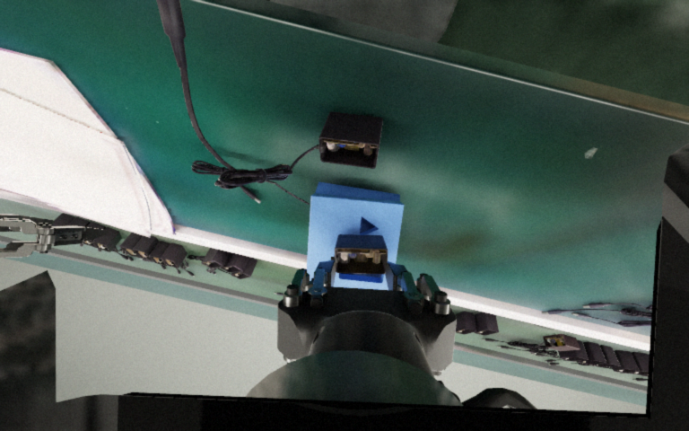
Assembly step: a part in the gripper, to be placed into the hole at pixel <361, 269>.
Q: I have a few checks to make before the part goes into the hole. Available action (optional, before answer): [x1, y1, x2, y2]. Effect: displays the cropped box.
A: [290, 190, 410, 310]
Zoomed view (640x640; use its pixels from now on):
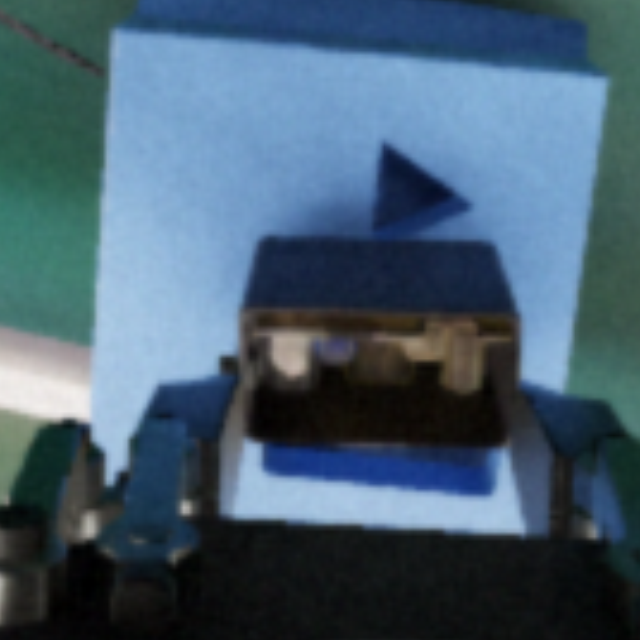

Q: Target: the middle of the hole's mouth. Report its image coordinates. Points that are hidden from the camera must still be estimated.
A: (383, 426)

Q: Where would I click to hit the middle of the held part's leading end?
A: (375, 297)

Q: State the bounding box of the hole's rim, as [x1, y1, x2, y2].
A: [259, 352, 511, 498]

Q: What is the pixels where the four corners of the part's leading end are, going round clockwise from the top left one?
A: (255, 233), (499, 239), (493, 360), (255, 353)

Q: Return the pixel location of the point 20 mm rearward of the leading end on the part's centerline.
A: (376, 335)

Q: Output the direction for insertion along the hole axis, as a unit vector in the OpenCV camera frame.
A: [0.05, -0.20, 0.98]

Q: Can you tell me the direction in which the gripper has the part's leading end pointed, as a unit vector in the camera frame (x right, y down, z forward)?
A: [0.05, -0.23, 0.97]

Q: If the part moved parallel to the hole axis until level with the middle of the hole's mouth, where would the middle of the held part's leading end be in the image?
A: (374, 290)

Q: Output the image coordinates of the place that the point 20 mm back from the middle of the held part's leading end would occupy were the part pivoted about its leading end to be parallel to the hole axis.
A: (377, 331)

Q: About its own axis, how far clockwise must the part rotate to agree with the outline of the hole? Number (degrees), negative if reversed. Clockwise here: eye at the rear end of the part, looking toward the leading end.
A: +5

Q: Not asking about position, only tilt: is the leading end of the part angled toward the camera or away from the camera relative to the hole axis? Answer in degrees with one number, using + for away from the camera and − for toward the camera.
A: -2

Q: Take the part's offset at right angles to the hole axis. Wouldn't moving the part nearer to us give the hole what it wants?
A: No

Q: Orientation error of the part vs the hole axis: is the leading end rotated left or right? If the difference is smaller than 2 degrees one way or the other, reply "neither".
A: neither
